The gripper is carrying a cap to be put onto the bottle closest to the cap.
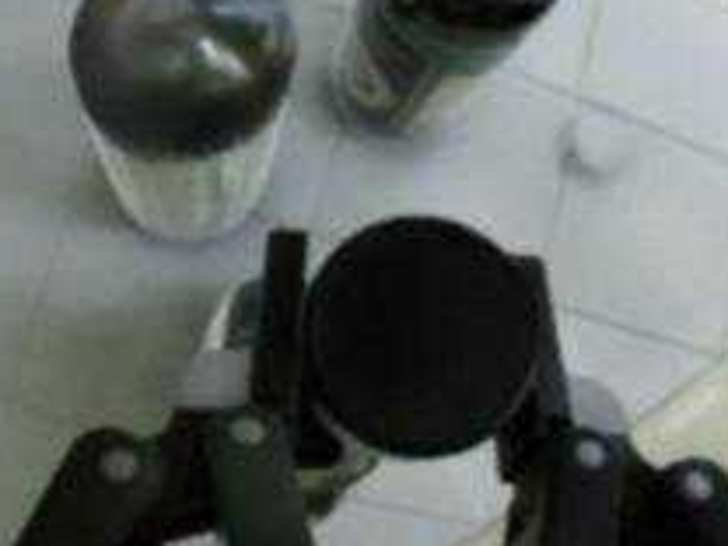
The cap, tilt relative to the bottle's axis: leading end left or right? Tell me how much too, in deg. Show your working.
Leading end at (407, 346)
10 mm back along its center line: (418, 338)
If it were straight, that would be at (421, 341)
The difference has a component of 2.2 px left
At about 5.91 px/mm, that's 2.2 / 5.91 = 0.4 mm
Its back end leans asin(0.4 / 10) = 2° that way, so its leading end points right
Answer: right, 2 degrees
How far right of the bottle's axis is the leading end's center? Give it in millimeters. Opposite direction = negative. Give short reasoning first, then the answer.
Leading end at (407, 346), bottle at (315, 398)
Gap along the axis ≈ 29.5 mm
Pushed straight on, it lands at (376, 357)
Its miss has a component of 60.5 px right
Scale that way ≈ 4.71 px/mm
Offset = 60.5 / 4.71 = 12.8 mm
Answer: 12.8
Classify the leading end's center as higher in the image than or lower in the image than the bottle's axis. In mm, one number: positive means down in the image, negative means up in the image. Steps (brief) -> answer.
Leading end at (407, 346), bottle at (315, 398)
Gap along the axis ≈ 29.5 mm
Pushed straight on, it lands at (376, 357)
Its miss has a component of 43.2 px up in the image
Scale that way ≈ 4.77 px/mm
Offset = 43.2 / 4.77 = 9.1 mm
Answer: -9.1
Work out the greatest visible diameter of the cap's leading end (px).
230 px
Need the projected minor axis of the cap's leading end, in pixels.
222 px
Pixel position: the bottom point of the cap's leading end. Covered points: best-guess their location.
(407, 461)
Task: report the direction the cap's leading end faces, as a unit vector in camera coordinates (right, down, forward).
[-0.26, 0.18, 0.95]
